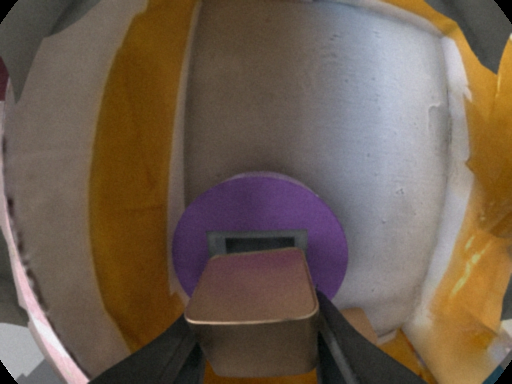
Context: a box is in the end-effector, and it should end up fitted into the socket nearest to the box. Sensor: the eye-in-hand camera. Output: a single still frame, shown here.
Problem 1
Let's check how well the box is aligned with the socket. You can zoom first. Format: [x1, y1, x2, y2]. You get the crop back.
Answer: [160, 160, 340, 340]
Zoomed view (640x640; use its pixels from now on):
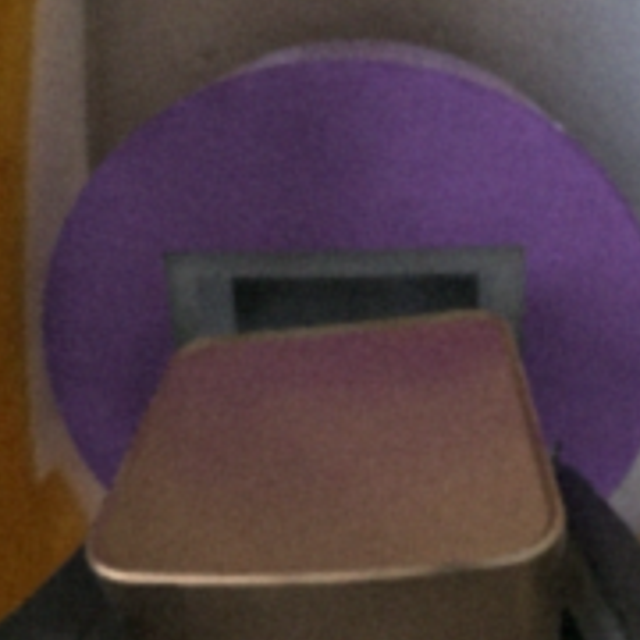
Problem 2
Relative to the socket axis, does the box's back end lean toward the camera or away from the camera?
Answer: Away
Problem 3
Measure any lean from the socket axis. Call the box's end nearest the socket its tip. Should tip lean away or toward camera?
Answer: away
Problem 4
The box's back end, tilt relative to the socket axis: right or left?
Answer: Right
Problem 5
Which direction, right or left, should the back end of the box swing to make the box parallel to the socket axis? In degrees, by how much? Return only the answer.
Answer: 2° left
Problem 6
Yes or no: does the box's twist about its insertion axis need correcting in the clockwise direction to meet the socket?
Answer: Yes
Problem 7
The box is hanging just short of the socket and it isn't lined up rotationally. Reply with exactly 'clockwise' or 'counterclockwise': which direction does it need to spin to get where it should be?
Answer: clockwise
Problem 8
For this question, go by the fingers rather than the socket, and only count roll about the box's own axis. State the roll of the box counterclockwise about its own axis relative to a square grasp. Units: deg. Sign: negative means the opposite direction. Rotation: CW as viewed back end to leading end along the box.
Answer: +8
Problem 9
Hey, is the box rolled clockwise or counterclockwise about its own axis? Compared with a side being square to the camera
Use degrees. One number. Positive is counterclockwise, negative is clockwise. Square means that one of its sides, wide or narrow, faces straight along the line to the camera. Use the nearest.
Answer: +10
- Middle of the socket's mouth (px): (347, 390)
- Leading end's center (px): (357, 433)
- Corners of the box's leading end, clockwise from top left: (191, 333), (489, 302), (503, 510), (249, 531)
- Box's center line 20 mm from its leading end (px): (352, 526)
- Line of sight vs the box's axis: 39°
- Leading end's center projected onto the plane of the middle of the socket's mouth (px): (361, 392)
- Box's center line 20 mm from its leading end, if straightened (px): (349, 519)
